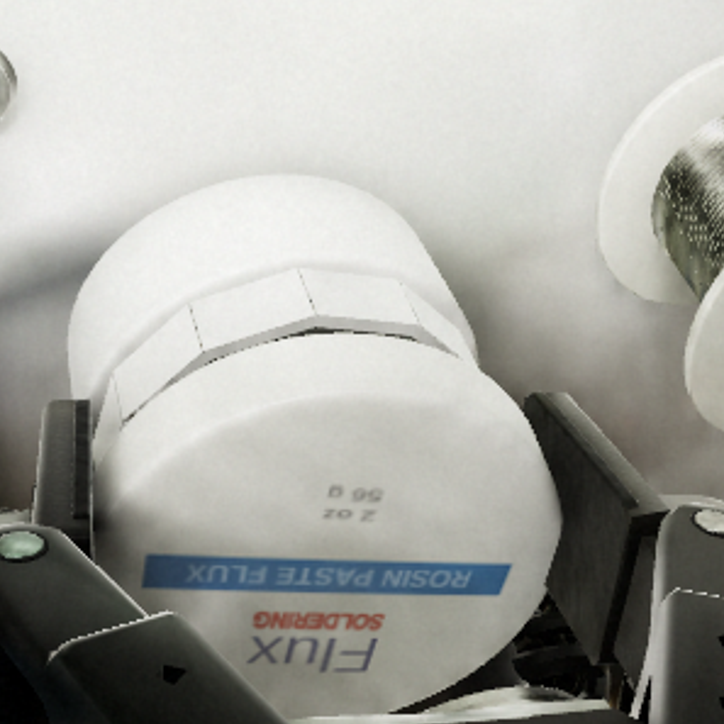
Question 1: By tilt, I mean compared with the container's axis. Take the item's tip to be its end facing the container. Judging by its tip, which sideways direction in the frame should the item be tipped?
Left

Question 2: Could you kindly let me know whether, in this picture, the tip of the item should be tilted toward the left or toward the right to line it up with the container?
The tip should be tilted toward the left.

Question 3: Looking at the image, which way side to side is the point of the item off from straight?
Right

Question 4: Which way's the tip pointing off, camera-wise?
Away from the camera.

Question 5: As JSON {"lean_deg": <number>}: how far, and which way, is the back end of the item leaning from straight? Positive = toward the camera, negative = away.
{"lean_deg": 8.7}

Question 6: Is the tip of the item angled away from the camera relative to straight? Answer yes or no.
yes
